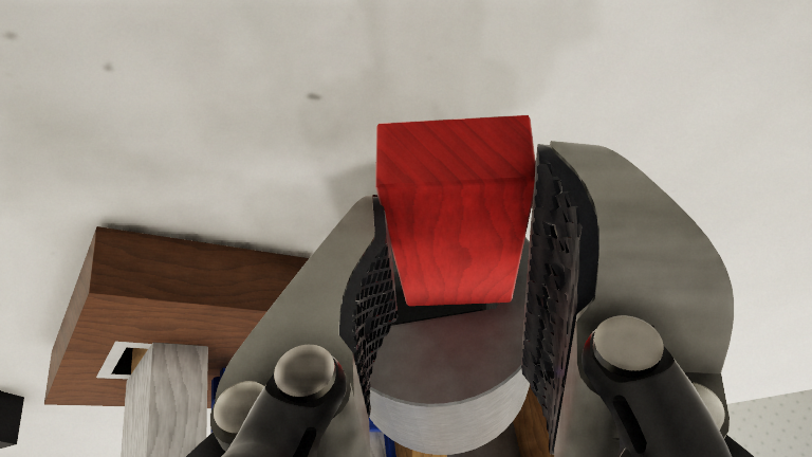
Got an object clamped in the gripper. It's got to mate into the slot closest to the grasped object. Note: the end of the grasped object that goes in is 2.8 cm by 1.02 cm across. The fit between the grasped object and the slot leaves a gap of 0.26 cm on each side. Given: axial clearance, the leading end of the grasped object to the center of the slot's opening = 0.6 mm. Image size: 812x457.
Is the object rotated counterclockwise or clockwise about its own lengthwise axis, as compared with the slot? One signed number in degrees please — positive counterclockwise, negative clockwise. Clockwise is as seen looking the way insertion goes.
-7.7
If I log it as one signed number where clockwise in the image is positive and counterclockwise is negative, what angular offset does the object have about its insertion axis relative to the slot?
7.7°
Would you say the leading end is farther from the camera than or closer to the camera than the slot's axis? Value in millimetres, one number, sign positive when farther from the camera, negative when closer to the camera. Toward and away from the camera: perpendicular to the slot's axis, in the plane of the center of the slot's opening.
-2.2
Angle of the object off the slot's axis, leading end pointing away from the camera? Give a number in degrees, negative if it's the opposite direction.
1.7
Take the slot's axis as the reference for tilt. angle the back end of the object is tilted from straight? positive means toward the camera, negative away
+1.7°
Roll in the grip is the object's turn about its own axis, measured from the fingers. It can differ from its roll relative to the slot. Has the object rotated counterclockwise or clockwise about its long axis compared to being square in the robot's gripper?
counterclockwise
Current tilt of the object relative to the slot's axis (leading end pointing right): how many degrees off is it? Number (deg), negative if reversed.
-0.1
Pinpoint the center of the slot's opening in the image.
(432, 291)
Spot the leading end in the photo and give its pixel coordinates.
(458, 296)
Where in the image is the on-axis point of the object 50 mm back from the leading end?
(455, 201)
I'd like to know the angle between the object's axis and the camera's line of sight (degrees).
22.3°
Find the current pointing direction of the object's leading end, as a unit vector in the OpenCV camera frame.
[0.08, 0.47, 0.88]
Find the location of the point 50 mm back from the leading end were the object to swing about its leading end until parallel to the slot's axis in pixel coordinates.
(454, 195)
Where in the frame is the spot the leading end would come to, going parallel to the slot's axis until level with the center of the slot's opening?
(458, 297)
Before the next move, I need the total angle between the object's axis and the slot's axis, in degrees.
1.7°
